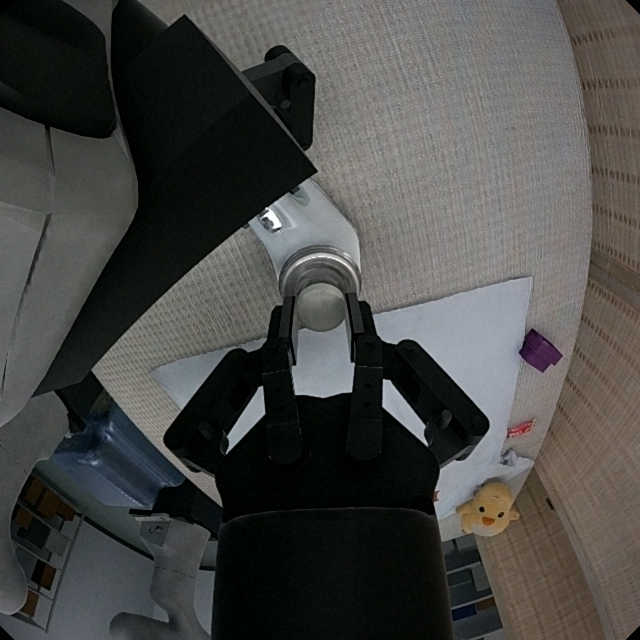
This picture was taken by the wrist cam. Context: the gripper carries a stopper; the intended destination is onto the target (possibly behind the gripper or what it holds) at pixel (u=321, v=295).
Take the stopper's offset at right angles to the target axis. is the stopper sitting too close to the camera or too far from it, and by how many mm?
too far from the camera, 4 mm
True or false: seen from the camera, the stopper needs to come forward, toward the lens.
True
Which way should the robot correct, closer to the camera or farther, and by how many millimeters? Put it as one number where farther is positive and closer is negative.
-4 mm
